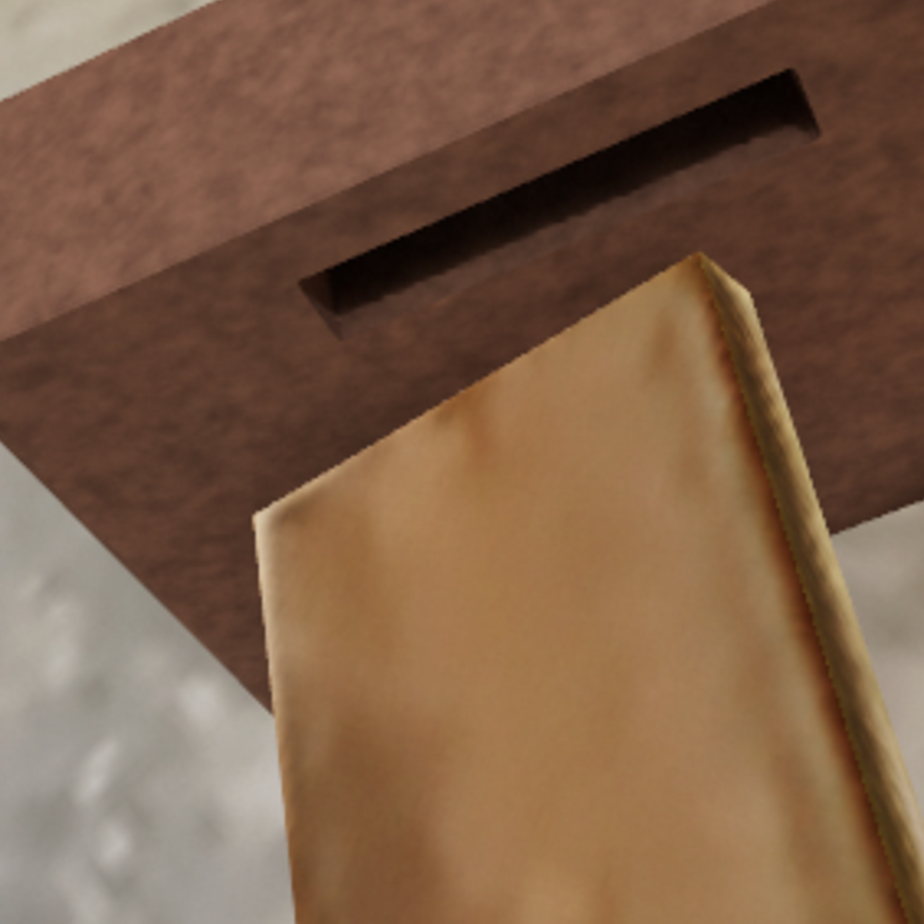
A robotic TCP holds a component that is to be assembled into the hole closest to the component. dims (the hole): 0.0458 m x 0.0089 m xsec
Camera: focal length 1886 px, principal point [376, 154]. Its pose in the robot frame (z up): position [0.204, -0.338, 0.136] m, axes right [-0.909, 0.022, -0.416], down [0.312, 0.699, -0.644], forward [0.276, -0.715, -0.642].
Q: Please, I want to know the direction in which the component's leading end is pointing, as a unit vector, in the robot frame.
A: [0.09, -1.00, 0.03]
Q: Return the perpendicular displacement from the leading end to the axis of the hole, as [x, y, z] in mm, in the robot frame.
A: [-9.7, -1.3, -0.4]
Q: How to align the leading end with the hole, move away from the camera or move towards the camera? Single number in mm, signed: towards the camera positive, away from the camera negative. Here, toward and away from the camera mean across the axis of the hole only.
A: 2
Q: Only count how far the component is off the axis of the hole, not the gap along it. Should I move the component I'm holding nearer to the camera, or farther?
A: I should move it nearer.
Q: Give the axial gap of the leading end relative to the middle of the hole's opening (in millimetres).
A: 17 mm
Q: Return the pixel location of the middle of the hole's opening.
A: [557, 210]
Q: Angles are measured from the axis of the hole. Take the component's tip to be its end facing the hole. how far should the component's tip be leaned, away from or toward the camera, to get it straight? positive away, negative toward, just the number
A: +2°
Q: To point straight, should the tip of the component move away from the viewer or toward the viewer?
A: away
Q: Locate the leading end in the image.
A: [488, 404]
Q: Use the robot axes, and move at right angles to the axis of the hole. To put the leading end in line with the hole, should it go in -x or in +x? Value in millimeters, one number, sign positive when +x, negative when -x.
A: -10
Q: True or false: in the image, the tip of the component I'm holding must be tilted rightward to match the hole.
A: False
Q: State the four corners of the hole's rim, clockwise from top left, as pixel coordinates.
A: [295, 282], [794, 65], [823, 136], [339, 342]
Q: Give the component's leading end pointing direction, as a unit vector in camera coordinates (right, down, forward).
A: [-0.12, -0.69, 0.71]
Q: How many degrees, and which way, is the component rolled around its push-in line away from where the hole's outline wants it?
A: 16° counterclockwise.
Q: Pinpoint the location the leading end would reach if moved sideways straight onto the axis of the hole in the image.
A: [604, 360]
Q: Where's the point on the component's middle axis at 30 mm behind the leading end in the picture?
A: [560, 750]
